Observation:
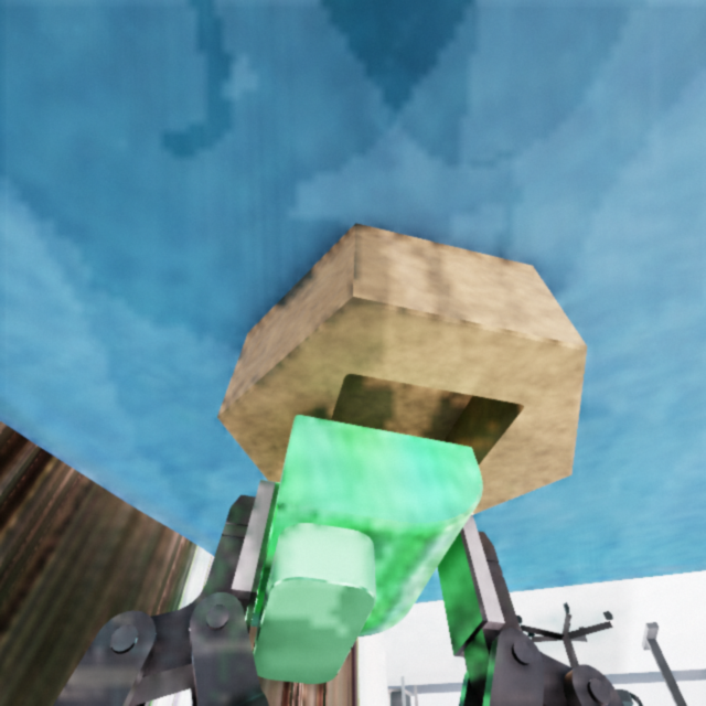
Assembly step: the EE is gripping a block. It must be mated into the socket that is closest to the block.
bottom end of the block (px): (361, 493)
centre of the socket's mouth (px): (406, 449)
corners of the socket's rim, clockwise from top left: (345, 371), (527, 405), (448, 503), (310, 483)
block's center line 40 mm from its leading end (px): (363, 608)
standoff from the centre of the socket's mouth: 13 mm
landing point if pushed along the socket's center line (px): (362, 463)
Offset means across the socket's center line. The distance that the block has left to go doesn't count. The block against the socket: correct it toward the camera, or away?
toward the camera
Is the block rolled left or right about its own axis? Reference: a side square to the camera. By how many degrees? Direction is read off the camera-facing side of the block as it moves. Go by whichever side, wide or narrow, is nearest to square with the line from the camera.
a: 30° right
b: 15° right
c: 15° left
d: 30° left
b
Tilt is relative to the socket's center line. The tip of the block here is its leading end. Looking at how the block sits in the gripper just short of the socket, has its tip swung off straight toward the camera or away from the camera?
Its tip has swung 9° away from the camera.
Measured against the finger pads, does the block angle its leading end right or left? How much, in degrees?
0°
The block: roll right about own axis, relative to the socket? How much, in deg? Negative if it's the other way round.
0
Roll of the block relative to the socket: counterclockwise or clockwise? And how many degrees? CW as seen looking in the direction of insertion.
0°
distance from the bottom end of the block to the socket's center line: 20 mm
